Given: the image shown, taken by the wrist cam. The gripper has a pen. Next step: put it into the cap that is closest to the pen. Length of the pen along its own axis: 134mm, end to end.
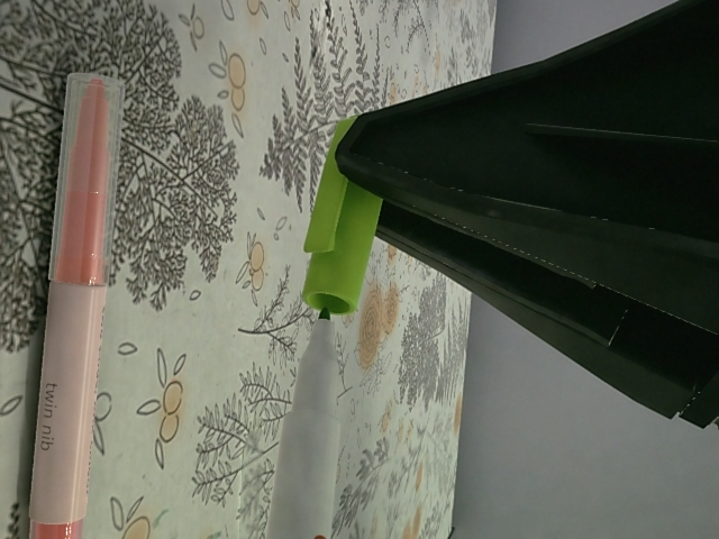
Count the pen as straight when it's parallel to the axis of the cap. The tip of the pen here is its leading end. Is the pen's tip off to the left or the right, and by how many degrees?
The left, 6°
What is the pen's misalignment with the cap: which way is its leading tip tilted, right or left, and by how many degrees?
Left, 6 degrees
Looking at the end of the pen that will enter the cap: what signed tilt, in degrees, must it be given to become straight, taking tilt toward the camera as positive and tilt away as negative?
10°
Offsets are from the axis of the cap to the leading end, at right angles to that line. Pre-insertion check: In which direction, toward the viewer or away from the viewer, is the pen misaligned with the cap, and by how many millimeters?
Toward the viewer, 1.5 mm
